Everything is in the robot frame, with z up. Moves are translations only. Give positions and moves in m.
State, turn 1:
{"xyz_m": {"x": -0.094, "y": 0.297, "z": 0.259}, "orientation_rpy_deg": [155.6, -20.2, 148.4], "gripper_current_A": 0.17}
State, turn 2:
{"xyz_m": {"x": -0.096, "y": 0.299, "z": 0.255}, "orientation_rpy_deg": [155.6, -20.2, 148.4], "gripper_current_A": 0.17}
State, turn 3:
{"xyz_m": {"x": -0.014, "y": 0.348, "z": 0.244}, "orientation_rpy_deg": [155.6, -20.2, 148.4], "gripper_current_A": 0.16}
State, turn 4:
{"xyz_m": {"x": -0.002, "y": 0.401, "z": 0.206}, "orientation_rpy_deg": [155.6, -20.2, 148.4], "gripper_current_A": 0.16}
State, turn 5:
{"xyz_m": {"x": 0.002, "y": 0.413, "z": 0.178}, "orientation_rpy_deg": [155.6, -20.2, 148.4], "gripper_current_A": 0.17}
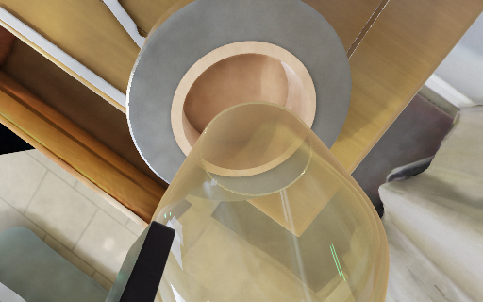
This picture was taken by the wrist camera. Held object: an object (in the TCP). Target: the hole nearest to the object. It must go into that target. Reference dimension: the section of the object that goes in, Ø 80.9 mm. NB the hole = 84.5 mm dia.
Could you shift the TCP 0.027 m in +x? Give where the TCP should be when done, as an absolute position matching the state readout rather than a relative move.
{"x": 0.029, "y": 0.413, "z": 0.178}
